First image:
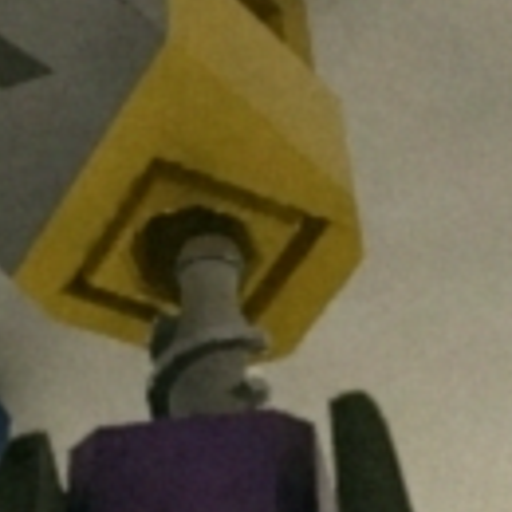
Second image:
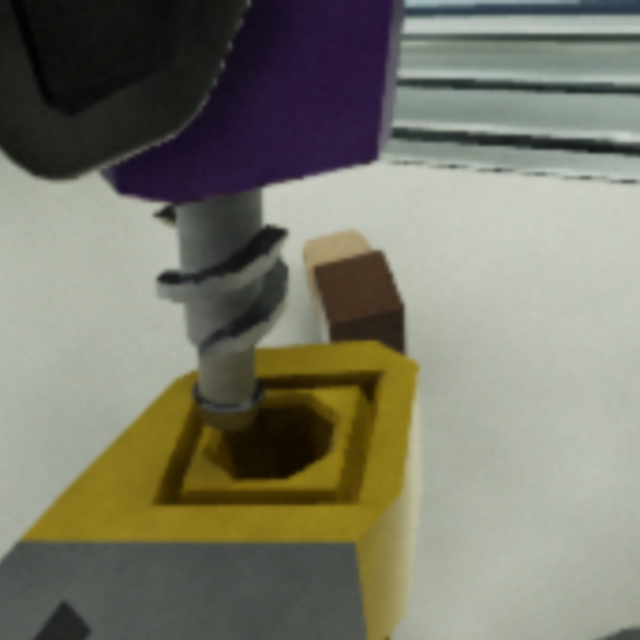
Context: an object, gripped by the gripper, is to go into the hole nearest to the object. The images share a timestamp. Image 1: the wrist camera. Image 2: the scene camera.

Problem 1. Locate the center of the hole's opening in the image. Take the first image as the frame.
(192, 257)
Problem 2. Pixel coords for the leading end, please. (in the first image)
(209, 247)
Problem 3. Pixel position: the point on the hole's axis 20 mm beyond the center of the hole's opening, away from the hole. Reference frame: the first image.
(197, 423)
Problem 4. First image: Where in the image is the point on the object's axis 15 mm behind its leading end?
(208, 389)
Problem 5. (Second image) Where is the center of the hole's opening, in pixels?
(272, 435)
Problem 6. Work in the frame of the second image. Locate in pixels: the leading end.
(229, 418)
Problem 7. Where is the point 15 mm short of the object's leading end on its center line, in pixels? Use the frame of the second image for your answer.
(221, 252)
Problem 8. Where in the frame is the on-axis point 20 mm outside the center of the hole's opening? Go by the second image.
(225, 214)
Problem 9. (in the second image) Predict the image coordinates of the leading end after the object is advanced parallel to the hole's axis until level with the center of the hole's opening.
(234, 438)
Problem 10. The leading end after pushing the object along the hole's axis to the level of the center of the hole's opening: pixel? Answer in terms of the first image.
(209, 230)
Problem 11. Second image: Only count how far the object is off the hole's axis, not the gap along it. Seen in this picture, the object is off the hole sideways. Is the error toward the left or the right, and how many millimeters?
Toward the left, 3.8 mm
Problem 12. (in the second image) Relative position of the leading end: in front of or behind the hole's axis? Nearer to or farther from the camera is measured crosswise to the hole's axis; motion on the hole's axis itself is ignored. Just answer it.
behind
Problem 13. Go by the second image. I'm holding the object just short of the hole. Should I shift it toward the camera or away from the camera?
I should shift it toward the camera.
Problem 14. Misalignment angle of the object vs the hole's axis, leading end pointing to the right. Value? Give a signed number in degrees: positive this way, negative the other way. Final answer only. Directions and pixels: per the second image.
-10.7
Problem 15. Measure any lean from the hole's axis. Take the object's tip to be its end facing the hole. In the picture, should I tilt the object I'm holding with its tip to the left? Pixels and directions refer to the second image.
No
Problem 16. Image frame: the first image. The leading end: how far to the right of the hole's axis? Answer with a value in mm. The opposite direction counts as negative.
1.8
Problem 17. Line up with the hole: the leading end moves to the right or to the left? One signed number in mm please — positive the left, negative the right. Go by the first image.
1.8
